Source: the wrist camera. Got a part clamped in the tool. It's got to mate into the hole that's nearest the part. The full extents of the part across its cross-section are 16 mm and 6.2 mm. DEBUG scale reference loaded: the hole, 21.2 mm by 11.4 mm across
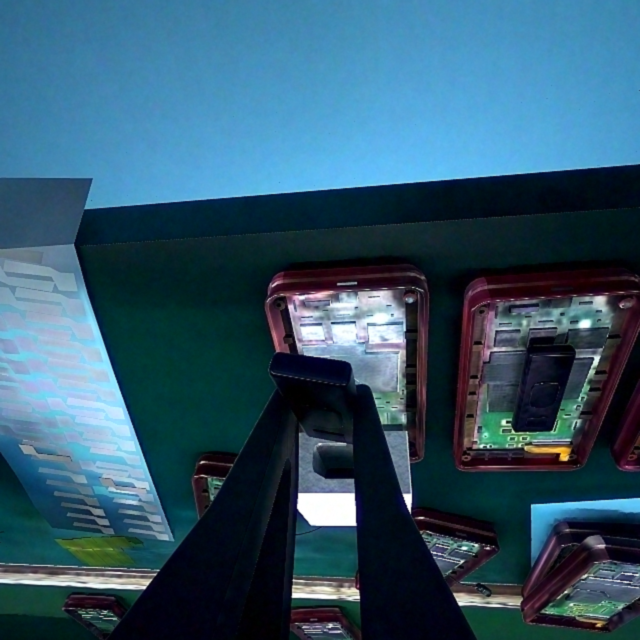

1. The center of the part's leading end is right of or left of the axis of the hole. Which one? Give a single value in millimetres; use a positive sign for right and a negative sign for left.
-0.4
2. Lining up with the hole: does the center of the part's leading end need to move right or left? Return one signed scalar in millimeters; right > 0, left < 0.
0.4
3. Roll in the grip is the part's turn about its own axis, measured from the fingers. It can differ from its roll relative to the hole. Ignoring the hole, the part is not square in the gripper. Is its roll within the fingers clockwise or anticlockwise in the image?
Clockwise
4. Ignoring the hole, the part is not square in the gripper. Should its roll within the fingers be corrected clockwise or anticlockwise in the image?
Anticlockwise
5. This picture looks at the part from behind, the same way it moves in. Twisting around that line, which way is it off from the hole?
Clockwise.
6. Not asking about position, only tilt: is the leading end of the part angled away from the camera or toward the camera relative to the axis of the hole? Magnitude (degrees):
away, 5°
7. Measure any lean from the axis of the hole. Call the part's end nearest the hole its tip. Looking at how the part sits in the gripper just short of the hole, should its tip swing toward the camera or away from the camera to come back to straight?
Its tip should swing 5° toward the camera.
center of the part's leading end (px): (335, 432)
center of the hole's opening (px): (345, 460)
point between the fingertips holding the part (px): (325, 398)
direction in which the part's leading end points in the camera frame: [0.14, 0.48, 0.86]
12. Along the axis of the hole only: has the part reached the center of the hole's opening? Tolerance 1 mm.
no
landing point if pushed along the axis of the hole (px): (344, 459)
